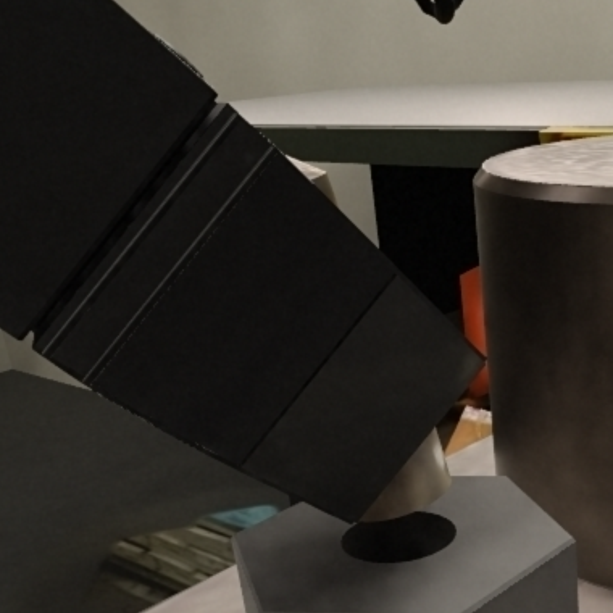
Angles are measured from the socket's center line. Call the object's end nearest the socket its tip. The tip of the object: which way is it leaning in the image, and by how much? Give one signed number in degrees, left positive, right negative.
-11°

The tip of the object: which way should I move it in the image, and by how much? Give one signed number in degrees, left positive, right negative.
11°
